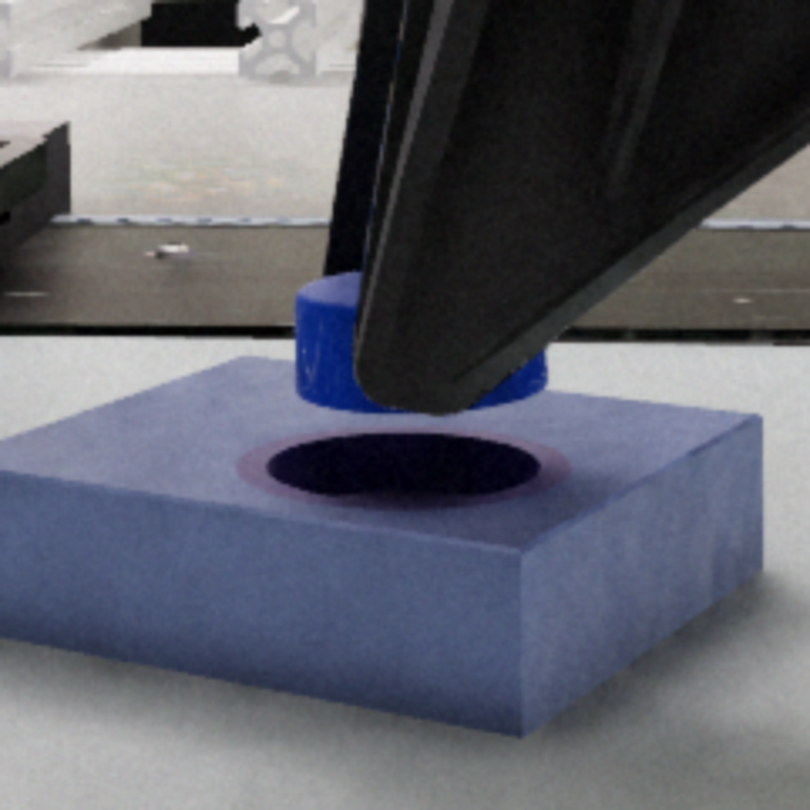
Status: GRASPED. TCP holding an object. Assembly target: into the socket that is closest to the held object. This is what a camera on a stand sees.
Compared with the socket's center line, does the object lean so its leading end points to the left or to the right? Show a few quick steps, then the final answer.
Leading end at (422, 386)
10 mm back along its center line: (418, 303)
If it were straight, that would be at (421, 304)
The difference has a component of 3.0 px to the left
At about 8.26 px/mm, that's 3.0 / 8.26 = 0.4 mm
Its top leans asin(0.4 / 10) = 2° that way, so its leading end points to the right
So: Right
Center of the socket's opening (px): (403, 465)
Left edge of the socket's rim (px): (266, 465)
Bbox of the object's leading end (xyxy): [295, 359, 548, 415]
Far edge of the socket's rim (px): (403, 432)
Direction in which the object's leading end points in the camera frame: [0.05, 1.00, 0.02]
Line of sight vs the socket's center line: 76°
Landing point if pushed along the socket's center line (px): (423, 464)
